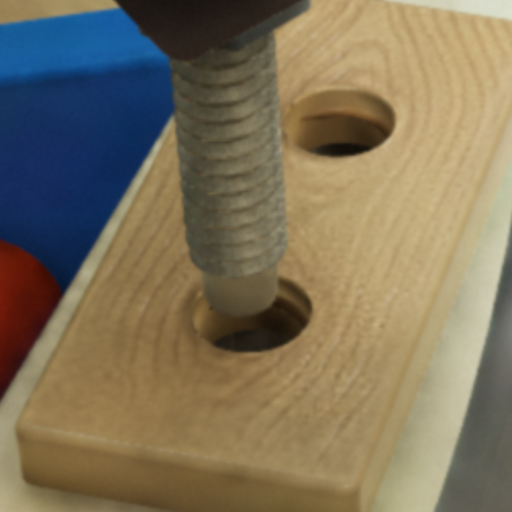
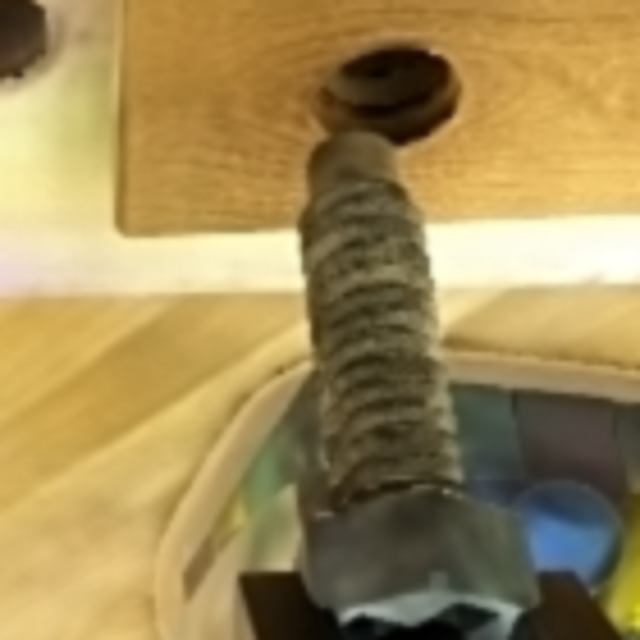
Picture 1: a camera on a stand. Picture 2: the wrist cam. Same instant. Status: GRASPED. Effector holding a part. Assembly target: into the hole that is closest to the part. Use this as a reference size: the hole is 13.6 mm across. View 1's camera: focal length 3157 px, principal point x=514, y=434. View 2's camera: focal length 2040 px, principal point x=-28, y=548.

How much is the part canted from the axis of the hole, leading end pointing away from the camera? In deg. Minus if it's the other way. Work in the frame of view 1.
0.7

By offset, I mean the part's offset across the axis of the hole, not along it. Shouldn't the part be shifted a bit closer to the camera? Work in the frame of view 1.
No

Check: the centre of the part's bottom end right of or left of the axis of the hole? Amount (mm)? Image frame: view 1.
Left, 1.0 mm
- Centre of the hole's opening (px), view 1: x=251, y=311
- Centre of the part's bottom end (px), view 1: x=241, y=295
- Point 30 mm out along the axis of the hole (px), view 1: x=236, y=104
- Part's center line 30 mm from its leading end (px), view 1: x=224, y=84
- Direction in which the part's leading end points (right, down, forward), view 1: [0.00, 0.71, 0.70]
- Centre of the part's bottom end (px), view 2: x=350, y=156
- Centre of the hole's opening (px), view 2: x=387, y=100
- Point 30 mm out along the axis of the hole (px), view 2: x=431, y=363
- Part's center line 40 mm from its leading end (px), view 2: x=400, y=529
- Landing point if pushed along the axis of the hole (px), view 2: x=343, y=106
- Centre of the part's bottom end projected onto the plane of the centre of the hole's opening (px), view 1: x=244, y=335

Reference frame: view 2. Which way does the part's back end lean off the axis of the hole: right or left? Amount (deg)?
Left, 0.8°

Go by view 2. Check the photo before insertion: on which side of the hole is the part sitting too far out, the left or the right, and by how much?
The left, 4.1 mm
